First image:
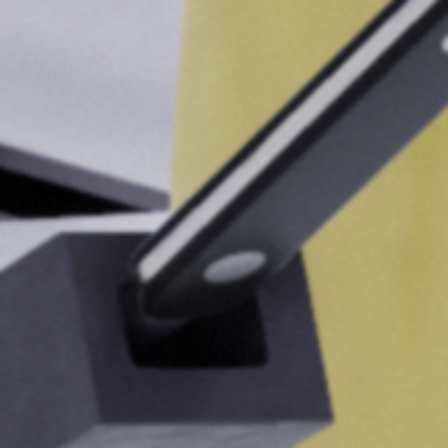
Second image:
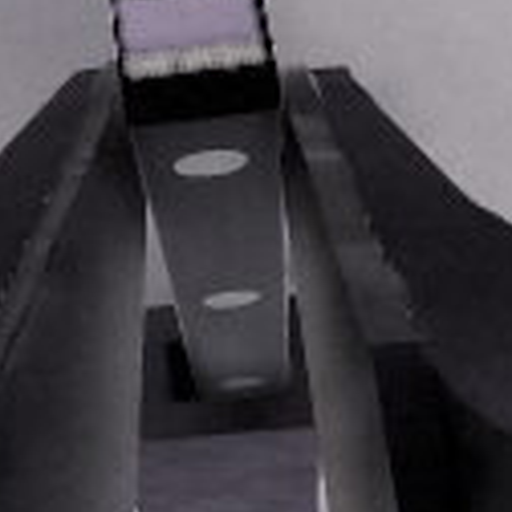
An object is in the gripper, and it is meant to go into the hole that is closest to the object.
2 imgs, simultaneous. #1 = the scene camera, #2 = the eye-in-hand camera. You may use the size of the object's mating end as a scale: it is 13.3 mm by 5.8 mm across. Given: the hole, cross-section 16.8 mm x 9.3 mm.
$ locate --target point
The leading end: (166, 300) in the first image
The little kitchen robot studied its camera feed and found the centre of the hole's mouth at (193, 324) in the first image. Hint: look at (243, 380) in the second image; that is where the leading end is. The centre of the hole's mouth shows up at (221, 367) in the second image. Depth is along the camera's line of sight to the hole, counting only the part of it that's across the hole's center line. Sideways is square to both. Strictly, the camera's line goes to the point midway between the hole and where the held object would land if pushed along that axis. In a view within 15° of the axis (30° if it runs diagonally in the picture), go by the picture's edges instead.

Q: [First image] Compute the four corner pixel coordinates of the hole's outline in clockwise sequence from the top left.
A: (115, 281), (254, 281), (271, 368), (131, 369)
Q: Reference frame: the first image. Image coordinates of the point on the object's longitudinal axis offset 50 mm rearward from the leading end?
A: (419, 54)
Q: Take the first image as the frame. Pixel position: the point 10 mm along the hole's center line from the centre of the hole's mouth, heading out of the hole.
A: (245, 292)
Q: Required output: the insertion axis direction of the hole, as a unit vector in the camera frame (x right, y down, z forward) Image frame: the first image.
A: [-0.52, 0.33, 0.79]
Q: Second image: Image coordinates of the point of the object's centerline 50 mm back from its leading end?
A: (231, 293)
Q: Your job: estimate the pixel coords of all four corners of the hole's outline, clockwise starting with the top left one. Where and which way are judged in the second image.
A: (162, 341), (276, 331), (281, 393), (165, 403)
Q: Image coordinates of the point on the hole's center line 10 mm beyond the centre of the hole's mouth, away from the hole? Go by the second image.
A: (218, 340)
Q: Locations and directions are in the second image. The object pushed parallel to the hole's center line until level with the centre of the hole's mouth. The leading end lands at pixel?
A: (243, 381)
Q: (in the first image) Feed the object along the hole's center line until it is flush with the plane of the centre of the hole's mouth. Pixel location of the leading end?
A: (163, 301)
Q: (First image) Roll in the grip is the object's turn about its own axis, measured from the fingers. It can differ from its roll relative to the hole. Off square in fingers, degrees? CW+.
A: -3°
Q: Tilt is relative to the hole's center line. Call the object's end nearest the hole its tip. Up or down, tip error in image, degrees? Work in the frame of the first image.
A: Down 8°
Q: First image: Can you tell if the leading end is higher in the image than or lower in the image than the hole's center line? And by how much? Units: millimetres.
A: Higher, 3.6 mm
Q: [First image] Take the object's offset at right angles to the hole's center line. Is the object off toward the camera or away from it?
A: toward
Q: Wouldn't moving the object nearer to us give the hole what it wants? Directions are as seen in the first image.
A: No
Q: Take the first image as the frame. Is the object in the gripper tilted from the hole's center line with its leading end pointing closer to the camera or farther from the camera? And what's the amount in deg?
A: Closer, 4°
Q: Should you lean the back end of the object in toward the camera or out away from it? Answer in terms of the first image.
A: toward
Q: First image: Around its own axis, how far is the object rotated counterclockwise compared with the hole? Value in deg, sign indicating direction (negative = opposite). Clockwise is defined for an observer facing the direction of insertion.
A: 2
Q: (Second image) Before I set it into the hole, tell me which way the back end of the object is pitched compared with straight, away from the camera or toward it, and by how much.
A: Toward the camera by 9°
